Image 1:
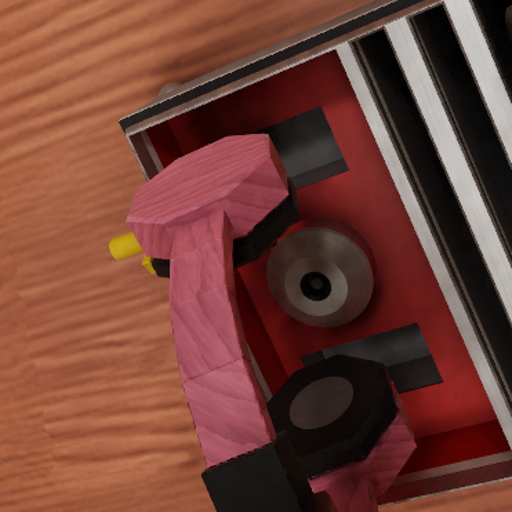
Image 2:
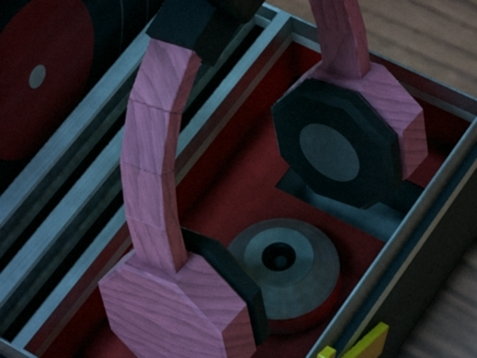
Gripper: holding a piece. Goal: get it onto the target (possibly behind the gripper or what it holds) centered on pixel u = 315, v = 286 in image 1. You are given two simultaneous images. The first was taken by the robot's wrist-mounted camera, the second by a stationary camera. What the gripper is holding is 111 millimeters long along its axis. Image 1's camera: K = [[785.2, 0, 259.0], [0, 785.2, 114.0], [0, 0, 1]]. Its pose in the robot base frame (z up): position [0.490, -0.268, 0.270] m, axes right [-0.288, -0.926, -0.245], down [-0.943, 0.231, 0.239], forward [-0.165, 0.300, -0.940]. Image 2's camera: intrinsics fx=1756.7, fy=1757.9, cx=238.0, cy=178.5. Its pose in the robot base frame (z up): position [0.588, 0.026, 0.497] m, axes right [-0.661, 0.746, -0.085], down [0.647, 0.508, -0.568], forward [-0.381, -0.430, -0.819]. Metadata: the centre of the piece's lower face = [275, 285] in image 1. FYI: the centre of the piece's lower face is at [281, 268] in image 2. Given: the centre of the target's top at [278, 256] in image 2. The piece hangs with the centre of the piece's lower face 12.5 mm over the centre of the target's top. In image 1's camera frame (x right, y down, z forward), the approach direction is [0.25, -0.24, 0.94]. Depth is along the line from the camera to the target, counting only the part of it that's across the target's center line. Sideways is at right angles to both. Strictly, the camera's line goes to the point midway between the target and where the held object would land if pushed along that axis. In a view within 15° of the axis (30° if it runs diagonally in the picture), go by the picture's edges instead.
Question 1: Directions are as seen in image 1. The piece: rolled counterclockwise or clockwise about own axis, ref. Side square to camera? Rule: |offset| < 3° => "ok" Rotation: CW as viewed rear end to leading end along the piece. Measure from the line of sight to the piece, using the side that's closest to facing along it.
Counterclockwise
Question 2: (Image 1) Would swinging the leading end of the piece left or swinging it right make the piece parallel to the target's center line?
Right
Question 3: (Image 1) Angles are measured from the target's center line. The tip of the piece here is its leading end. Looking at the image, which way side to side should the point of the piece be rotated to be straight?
Right
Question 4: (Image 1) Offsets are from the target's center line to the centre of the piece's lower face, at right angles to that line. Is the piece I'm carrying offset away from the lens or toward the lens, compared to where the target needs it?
It's offset toward the lens.
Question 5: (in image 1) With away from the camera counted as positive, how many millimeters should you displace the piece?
0.8 mm
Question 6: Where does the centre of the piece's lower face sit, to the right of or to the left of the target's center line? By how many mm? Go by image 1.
Left, 12.4 mm
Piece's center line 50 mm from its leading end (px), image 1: [281, 381]
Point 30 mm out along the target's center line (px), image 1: [298, 329]
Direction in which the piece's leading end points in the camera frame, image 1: [-0.01, -0.31, 0.95]
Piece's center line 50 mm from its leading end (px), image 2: [256, 143]
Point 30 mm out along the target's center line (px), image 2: [272, 203]
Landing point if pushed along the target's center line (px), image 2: [283, 289]
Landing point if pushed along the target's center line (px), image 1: [283, 269]
